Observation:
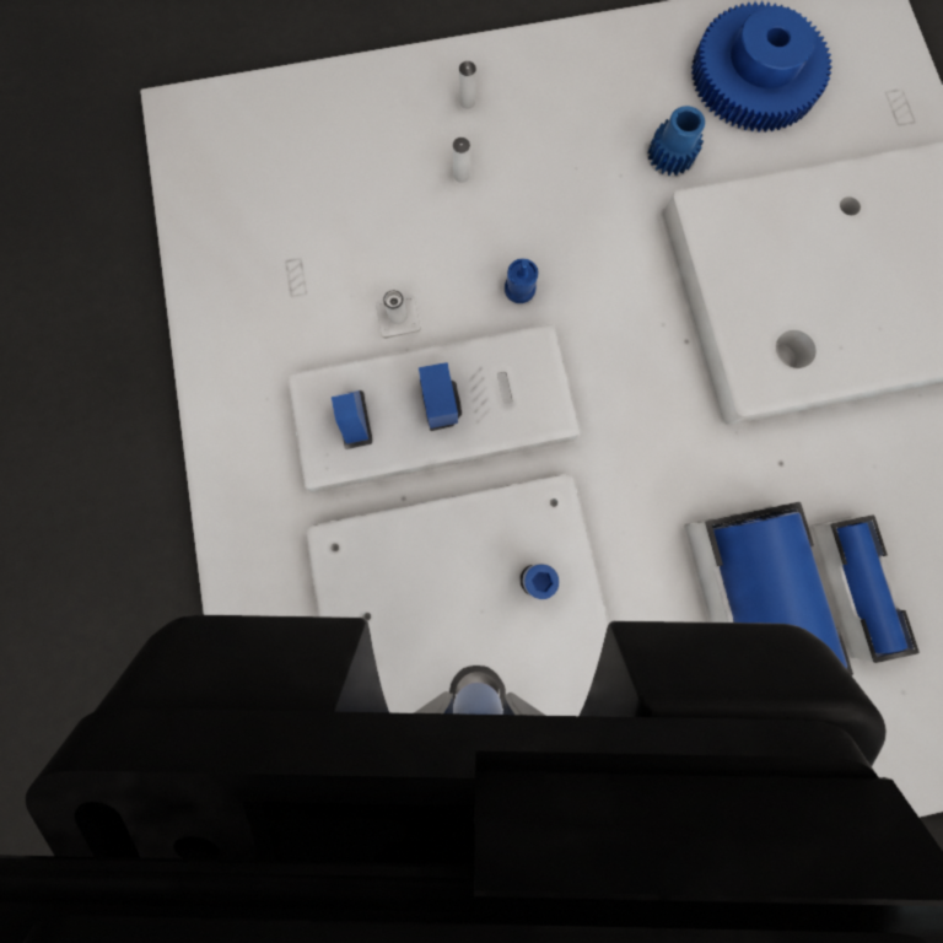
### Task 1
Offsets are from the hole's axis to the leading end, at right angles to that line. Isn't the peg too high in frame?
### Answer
Yes
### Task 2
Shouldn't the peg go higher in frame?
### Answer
No
